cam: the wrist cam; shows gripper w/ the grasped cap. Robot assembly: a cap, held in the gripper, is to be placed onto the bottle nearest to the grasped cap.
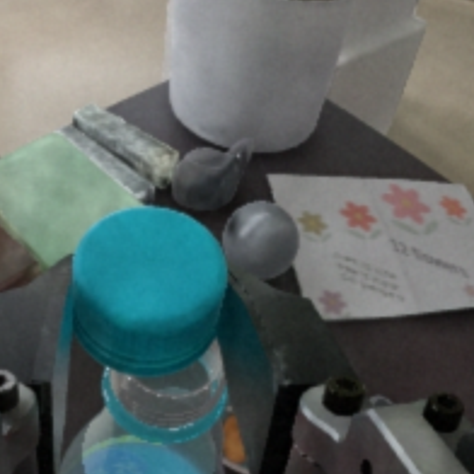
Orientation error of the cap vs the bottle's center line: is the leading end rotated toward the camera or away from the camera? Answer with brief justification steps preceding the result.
If it were straight, the cap would be seen about 35° from end-on
It's seen about 32° from end-on
Its upper end leans 35 - 32 = 3° toward the camera, so its leading end points away from the camera
So: away
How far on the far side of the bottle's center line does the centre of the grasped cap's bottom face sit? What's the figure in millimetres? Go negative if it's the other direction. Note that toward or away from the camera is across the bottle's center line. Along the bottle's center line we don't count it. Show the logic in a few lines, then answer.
Leading end at (145, 309), bottle at (172, 351)
Gap along the axis ≈ 5.2 mm
Pushed straight on, it lands at (143, 322)
Its miss has a component of 22.9 px away from the camera
Scale that way ≈ 3.88 px/mm
Offset = 22.9 / 3.88 = 5.9 mm
So: 5.9
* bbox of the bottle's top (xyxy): [116, 305, 228, 401]
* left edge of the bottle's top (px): (116, 341)
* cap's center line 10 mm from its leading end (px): (148, 282)
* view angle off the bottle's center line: 32°
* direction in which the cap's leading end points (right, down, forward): [-0.02, 0.59, 0.81]
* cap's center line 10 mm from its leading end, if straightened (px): (148, 280)
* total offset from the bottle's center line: 9.4 mm
